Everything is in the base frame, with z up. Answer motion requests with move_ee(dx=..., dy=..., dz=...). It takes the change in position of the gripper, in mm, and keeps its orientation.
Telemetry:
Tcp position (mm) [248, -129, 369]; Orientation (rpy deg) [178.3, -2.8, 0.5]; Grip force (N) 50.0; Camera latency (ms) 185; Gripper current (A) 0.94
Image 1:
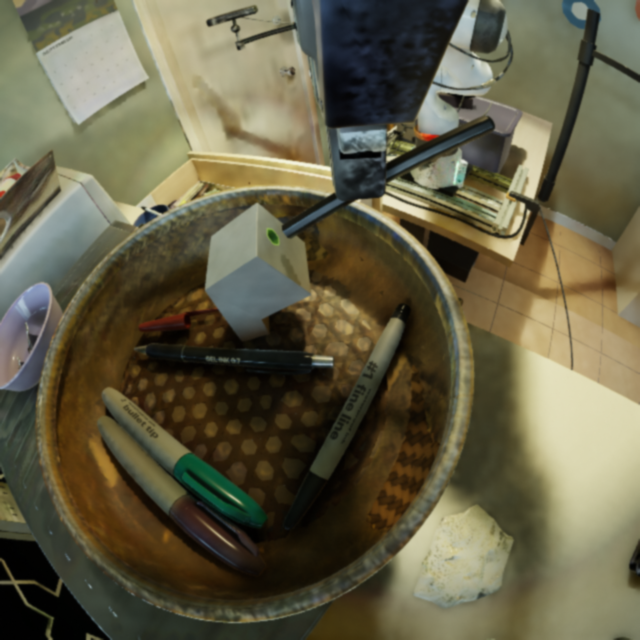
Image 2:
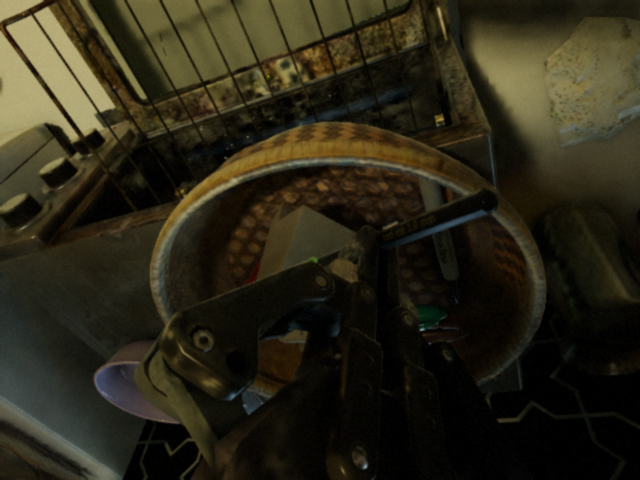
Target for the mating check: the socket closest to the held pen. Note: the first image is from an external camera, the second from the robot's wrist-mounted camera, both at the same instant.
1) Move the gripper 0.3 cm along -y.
move_ee(dx=0, dy=-3, dz=0)
